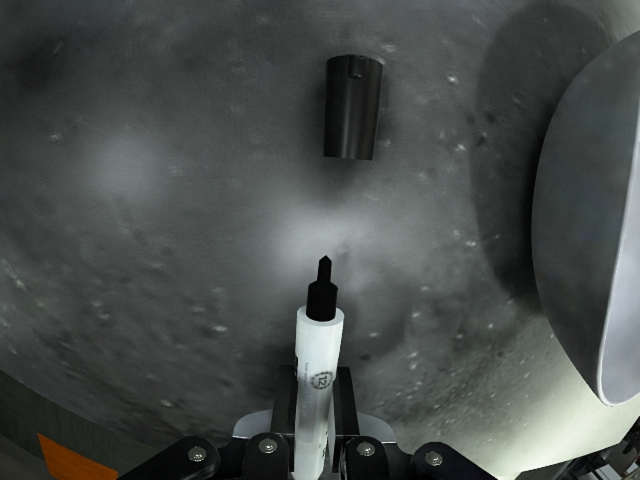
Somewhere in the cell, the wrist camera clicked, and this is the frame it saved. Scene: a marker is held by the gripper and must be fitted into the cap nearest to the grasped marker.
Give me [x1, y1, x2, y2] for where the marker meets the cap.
[190, 60, 480, 350]
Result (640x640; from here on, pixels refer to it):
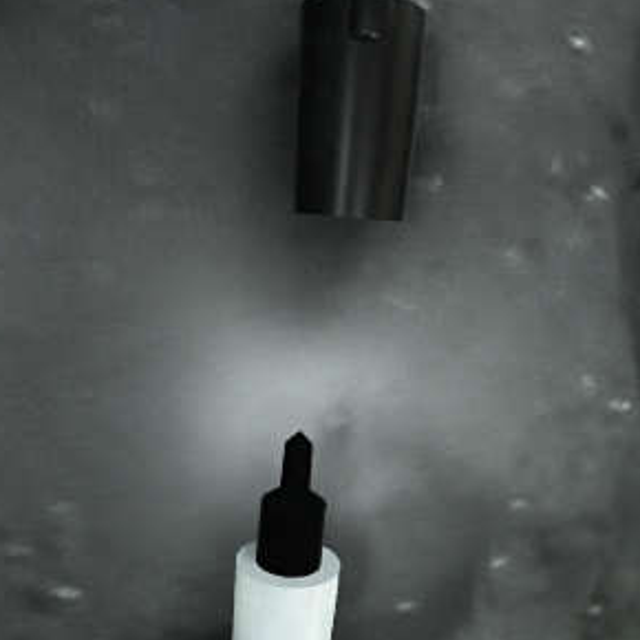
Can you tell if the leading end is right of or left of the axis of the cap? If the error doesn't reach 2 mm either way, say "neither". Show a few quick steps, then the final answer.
Leading end at (300, 430), cap at (348, 217)
Gap along the axis ≈ 29.9 mm
Pushed straight in, it lands at (317, 214)
Its miss has a component of 31.1 px left
Scale that way ≈ 7.22 px/mm
Offset = 31.1 / 7.22 = 4.3 mm
Final answer: left
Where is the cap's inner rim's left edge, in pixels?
(311, 214)
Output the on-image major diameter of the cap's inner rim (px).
73
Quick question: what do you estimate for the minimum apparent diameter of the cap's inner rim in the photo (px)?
0
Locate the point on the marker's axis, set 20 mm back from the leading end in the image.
(289, 555)
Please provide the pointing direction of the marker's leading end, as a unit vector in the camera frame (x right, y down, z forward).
[0.08, -0.96, -0.27]
